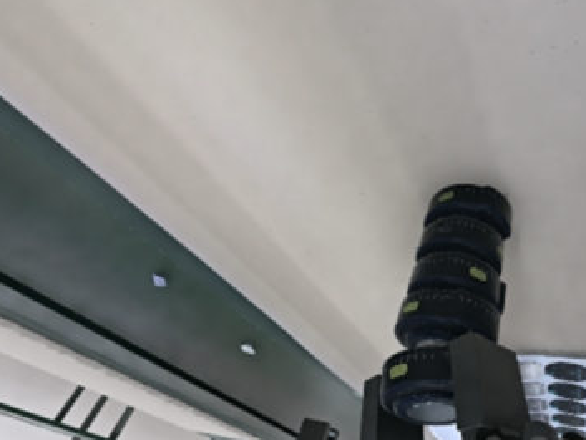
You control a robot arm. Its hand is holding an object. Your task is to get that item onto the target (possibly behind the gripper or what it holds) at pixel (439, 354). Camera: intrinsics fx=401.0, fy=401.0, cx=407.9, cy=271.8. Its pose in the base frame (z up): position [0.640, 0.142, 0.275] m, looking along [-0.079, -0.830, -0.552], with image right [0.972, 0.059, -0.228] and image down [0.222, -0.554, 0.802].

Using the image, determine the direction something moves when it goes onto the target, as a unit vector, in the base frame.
[0.00, 0.00, -1.00]
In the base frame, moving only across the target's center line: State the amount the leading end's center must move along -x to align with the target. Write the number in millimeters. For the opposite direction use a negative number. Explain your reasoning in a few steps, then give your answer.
Move right ≈ -0.2 mm, along [1.00, 0.04, 0.00]
Move farther from the camera ≈ 1.6 mm, along [0.04, -1.00, 0.00]
x: -0.2 × 1.0 + 1.6 × 0.04 = -0.1 mm
Answer: +0.1
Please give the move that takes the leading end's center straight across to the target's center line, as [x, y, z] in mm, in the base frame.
[-0.1, -1.6, 0.0]
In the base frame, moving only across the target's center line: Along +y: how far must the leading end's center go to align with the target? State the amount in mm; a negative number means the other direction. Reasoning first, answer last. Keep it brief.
Move right ≈ -0.2 mm, along [1.00, 0.04, 0.00]
Move farther from the camera ≈ 1.6 mm, along [0.04, -1.00, 0.00]
y: -0.2 × 0.04 + 1.6 × -1.0 = -1.6 mm
Answer: -1.6
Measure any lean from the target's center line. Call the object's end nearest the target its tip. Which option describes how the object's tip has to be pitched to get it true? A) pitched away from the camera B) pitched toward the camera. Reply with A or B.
B
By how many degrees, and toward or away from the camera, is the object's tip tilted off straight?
4 degrees, away from the camera.
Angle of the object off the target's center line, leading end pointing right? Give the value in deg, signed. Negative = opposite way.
-11
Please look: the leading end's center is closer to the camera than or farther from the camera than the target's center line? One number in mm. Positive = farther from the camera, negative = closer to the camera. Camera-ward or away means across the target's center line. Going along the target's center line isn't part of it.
-1.6
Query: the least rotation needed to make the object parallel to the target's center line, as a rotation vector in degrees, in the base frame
[5, -11, 0]
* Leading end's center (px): (437, 369)
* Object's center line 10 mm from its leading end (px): (437, 404)
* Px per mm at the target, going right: 3.5
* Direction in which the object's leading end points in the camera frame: [0.03, -0.78, 0.62]
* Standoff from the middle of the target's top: 5.1 mm
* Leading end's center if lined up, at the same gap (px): (436, 371)
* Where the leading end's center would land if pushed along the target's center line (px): (440, 352)
